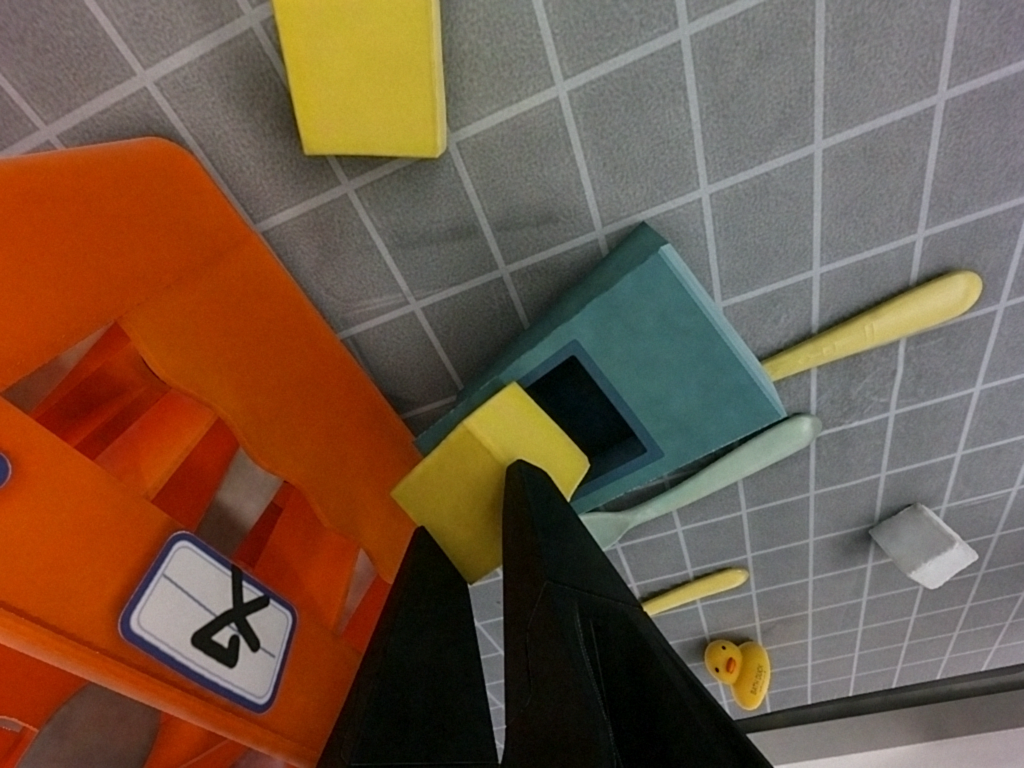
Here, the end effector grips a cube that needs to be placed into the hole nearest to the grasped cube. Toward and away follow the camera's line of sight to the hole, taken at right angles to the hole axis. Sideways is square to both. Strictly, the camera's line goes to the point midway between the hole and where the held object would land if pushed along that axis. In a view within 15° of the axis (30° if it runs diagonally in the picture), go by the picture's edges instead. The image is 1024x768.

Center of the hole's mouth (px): (564, 431)
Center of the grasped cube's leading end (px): (516, 450)
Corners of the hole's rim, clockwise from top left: (490, 413), (574, 352), (648, 451), (555, 499)
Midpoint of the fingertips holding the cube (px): (477, 502)
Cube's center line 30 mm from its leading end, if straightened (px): (473, 502)
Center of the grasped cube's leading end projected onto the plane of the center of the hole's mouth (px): (521, 445)

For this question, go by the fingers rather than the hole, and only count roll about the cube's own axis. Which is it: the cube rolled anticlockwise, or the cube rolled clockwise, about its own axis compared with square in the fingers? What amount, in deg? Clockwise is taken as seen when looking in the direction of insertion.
Anticlockwise, 4°

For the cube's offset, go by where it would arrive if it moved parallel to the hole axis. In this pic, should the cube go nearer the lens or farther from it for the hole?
Nearer

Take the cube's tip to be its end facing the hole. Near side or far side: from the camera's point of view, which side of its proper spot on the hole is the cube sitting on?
Far side

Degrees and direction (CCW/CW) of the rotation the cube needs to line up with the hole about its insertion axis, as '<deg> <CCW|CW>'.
6 CW

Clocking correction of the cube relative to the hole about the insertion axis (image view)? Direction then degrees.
CW 6 deg

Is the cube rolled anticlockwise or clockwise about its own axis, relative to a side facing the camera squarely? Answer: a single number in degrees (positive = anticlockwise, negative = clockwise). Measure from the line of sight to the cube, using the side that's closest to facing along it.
-10
